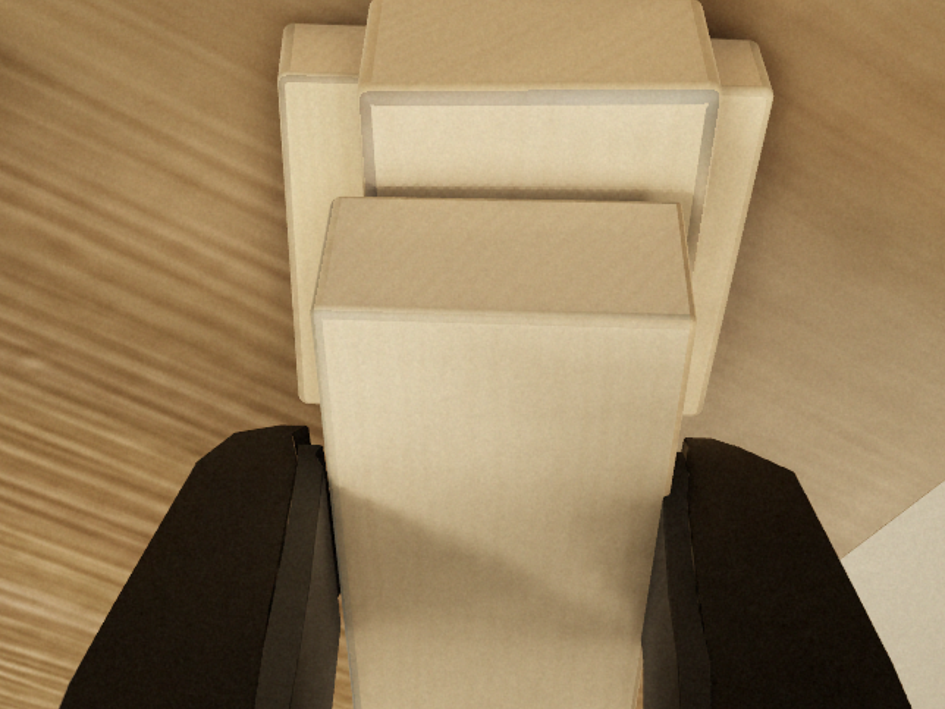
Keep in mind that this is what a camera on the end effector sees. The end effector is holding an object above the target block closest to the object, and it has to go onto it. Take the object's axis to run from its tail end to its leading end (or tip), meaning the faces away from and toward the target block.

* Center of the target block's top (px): (528, 369)
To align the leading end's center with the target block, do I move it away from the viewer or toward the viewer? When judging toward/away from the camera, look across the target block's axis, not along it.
Toward
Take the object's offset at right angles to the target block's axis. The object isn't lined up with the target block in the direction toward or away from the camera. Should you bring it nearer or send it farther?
Nearer
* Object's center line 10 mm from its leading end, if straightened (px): (500, 522)
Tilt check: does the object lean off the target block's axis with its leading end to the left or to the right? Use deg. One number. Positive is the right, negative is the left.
1
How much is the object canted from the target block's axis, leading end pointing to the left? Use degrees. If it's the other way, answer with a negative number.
-1
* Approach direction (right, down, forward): [0.02, -0.68, 0.73]
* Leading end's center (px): (499, 443)
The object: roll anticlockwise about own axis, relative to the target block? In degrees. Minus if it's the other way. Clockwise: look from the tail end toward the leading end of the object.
0
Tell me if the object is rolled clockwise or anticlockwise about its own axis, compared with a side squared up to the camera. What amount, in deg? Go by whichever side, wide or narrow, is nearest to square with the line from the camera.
0°
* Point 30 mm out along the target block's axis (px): (537, 635)
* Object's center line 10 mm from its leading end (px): (498, 523)
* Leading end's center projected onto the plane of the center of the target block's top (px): (499, 434)
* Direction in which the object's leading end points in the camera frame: [0.04, -0.69, 0.72]
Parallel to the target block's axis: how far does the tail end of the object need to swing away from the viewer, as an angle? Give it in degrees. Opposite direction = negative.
-1
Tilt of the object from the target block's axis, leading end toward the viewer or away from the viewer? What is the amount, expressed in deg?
1° toward
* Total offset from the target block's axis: 9.2 mm
